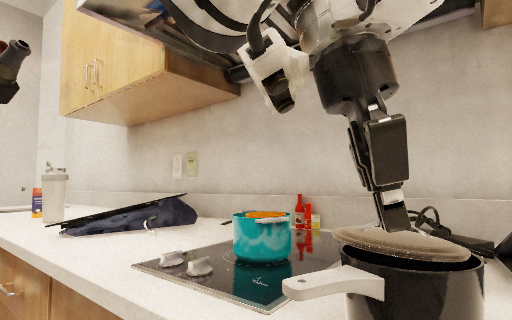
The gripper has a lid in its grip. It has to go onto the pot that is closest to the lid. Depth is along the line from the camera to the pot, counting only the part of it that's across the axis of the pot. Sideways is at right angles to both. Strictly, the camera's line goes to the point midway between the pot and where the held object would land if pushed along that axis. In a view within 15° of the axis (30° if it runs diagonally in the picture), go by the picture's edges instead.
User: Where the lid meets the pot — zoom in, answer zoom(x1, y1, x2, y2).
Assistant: zoom(252, 60, 512, 320)
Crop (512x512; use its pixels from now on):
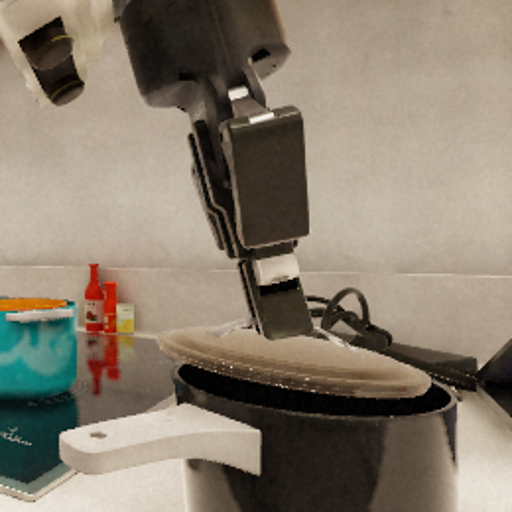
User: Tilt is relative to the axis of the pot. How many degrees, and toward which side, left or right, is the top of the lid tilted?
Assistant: 5 degrees, right
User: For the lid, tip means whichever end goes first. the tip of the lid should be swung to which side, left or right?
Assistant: right
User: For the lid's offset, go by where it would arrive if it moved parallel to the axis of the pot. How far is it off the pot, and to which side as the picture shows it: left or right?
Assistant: 8.3 mm to the left
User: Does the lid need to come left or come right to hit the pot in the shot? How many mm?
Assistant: Right, 8.3 mm
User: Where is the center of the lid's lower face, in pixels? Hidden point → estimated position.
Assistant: (279, 362)
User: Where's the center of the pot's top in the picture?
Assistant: (300, 378)
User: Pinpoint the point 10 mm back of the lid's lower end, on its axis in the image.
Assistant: (280, 340)
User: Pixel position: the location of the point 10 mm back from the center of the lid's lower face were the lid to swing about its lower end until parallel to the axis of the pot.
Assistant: (278, 340)
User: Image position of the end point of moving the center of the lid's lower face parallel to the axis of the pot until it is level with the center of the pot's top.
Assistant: (280, 377)
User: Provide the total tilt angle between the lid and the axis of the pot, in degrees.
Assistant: 6
